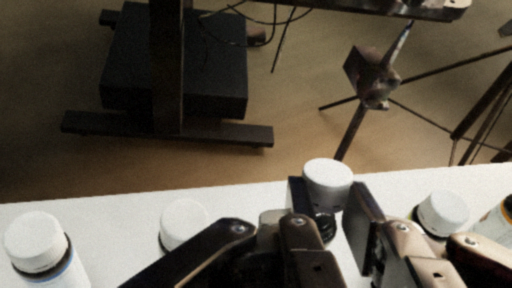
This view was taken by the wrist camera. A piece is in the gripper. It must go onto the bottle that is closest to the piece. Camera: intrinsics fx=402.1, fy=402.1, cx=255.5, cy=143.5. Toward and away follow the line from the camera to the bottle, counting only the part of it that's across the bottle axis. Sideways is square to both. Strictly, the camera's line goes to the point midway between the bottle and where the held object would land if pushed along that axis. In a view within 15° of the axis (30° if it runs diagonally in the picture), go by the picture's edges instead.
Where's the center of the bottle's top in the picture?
(319, 214)

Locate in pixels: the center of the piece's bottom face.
(322, 197)

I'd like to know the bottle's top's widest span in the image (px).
34

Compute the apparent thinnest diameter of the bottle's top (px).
27

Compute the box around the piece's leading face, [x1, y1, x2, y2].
[298, 182, 347, 214]

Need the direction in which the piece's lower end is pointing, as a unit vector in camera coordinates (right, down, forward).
[-0.07, 0.85, 0.52]

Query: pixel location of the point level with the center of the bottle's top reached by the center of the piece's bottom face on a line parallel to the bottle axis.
(308, 224)

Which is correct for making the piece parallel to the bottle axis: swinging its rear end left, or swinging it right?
Right

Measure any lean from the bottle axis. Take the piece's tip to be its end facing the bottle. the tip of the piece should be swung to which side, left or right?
left

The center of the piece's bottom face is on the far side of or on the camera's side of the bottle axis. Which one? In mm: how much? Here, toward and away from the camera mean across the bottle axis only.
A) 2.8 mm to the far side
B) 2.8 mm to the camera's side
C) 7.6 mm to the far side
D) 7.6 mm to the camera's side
D

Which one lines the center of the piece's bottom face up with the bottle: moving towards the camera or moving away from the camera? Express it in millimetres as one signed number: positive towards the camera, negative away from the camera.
-7.6

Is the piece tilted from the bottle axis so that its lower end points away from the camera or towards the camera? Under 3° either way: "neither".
Towards

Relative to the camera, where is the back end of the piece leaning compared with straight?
Away from the camera
